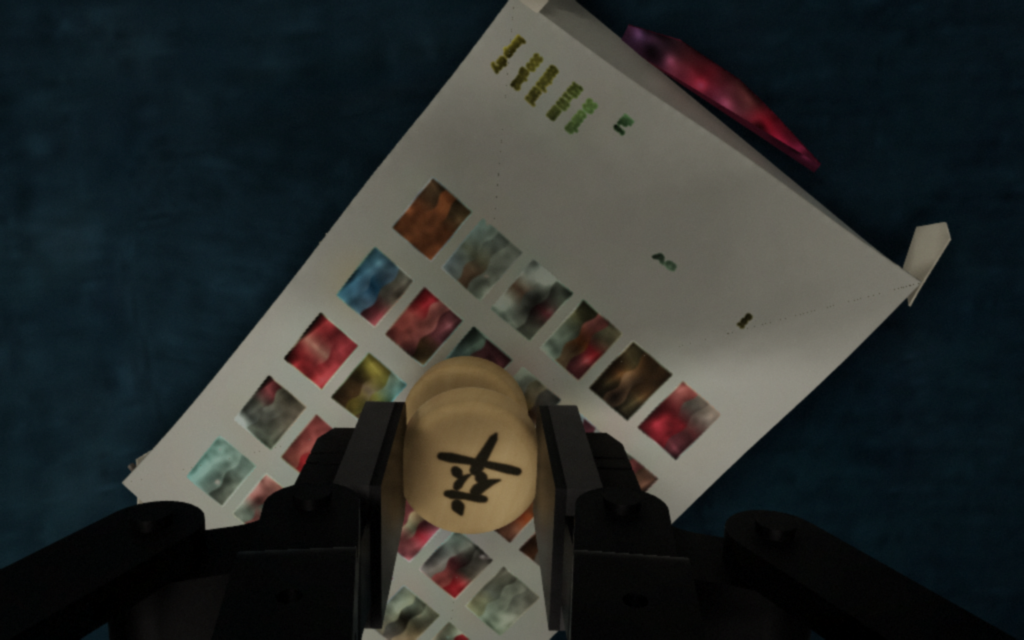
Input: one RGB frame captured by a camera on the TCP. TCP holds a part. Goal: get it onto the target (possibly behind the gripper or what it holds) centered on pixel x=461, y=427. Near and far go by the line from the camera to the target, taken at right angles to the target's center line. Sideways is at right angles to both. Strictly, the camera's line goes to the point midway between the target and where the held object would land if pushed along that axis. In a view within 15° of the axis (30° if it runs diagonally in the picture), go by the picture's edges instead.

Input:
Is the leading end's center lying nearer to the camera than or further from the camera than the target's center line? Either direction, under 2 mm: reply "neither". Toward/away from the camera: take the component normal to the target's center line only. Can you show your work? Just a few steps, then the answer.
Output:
Leading end at (470, 448), target at (461, 427)
Gap along the axis ≈ 15.9 mm
Pushed straight on, it lands at (485, 420)
Its miss has a component of 18.0 px nearer to the camera
Scale that way ≈ 4.63 px/mm
Offset = 18.0 / 4.63 = 3.9 mm
Answer: nearer
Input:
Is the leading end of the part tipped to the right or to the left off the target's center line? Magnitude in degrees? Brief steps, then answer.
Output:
Leading end at (470, 448)
10 mm back along its center line: (470, 473)
If it were straight, that would be at (460, 469)
The difference has a component of 10.9 px to the right
At about 5.78 px/mm, that's 10.9 / 5.78 = 1.9 mm
Its rear end leans asin(1.9 / 10) = 11° that way, so its leading end points to the left
Answer: left, 11°
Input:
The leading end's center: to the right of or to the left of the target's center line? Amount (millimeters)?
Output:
right, 3.6 mm
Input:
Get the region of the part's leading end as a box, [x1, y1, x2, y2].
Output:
[402, 384, 539, 509]
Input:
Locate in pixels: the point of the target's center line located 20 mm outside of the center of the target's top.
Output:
(439, 464)
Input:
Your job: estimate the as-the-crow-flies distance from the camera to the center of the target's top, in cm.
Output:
18.3 cm
